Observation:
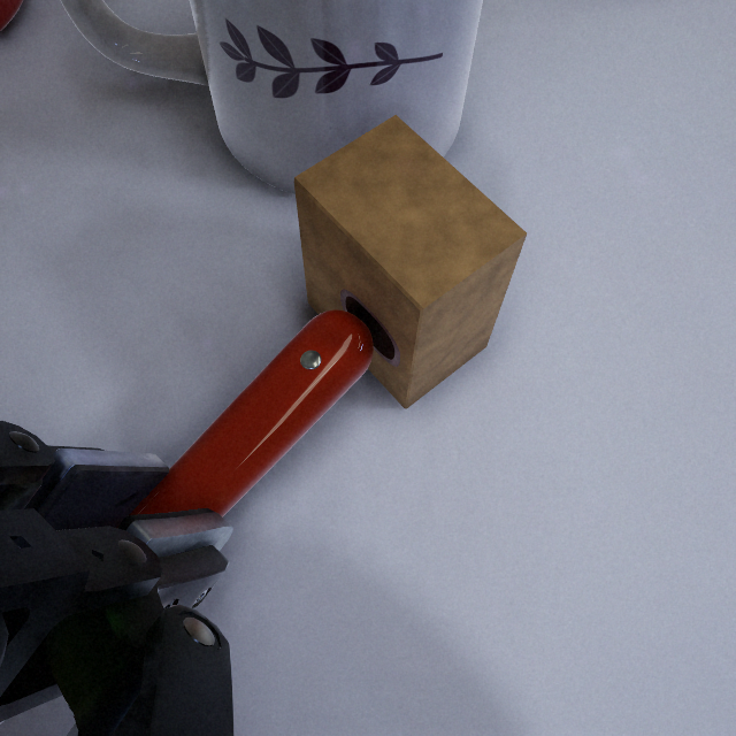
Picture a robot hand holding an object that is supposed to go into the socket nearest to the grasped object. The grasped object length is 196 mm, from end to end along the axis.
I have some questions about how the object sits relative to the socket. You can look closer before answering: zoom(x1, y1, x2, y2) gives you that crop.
zoom(140, 180, 460, 500)
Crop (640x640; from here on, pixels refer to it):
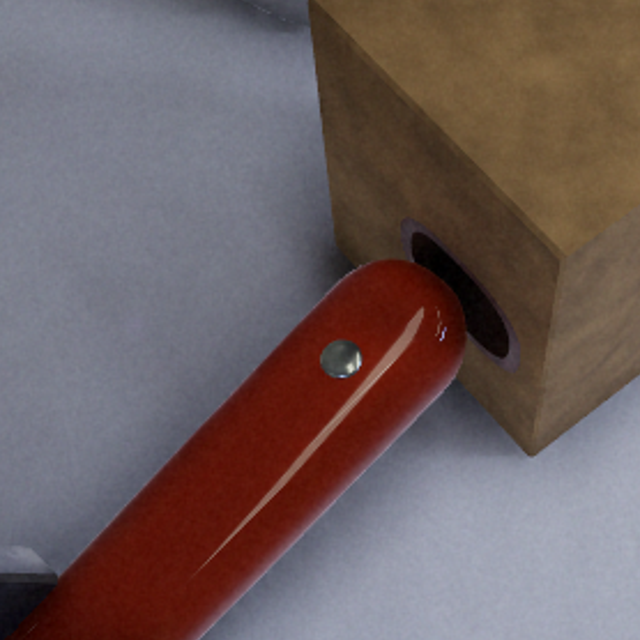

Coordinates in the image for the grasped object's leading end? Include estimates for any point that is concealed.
(441, 283)

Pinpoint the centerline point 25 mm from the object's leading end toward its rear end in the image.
(299, 431)

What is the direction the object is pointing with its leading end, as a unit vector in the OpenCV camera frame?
[0.66, -0.71, 0.26]

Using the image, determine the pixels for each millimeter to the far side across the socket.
2.6

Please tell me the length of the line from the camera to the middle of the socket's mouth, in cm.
17.8 cm

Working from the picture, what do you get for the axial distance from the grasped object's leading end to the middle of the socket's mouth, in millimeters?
2

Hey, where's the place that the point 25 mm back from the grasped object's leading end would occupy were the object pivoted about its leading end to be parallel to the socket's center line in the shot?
(275, 402)

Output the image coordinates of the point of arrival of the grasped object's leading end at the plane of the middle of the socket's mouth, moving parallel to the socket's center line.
(452, 276)

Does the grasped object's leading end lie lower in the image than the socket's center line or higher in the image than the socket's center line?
higher

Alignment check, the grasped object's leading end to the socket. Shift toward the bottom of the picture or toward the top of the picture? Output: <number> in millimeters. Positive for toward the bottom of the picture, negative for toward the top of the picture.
2

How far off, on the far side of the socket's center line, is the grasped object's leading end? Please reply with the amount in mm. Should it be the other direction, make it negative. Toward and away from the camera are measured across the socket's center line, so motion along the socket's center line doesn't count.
-2

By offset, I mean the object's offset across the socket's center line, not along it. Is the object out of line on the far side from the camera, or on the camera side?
On the camera side, 2 mm.

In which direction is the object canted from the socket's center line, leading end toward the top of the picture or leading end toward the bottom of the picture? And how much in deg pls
10 degrees up

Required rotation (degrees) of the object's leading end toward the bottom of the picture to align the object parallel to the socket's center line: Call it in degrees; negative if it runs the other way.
10

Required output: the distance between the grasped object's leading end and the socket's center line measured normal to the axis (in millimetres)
3
